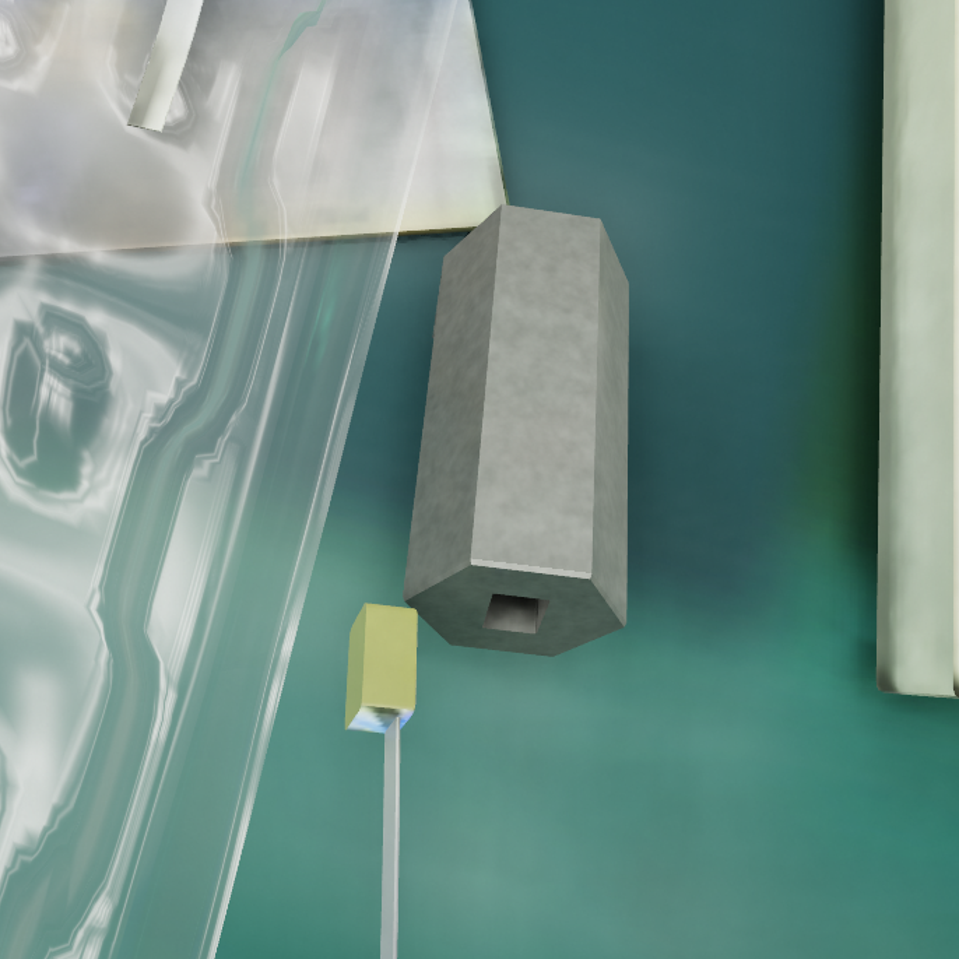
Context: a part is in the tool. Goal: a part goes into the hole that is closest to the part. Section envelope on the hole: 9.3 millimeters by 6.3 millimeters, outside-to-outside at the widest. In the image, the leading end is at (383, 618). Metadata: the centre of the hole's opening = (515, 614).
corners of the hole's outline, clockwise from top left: (492, 593), (550, 600), (536, 634), (482, 627)
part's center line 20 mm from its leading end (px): (376, 806)
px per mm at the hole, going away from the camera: 3.8
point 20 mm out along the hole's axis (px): (504, 792)

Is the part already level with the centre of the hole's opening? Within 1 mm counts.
no
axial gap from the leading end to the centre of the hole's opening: 3.3 mm
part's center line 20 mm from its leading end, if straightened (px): (359, 804)
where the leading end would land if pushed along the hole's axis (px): (386, 590)

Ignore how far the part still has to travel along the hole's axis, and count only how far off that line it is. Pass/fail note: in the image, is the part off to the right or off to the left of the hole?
Off to the left

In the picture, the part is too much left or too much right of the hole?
Too much left

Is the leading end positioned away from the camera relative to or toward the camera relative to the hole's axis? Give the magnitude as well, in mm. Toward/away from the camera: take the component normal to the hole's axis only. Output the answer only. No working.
3.2 mm toward

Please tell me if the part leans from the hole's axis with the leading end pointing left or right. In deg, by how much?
5° left

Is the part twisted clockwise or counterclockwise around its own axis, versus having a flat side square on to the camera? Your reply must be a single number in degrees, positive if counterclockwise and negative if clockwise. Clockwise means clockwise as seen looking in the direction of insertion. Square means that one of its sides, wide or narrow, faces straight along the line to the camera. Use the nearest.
-12

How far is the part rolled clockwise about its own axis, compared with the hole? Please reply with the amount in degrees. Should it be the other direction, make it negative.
11

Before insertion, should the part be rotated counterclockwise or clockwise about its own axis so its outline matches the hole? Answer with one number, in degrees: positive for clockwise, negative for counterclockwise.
-11
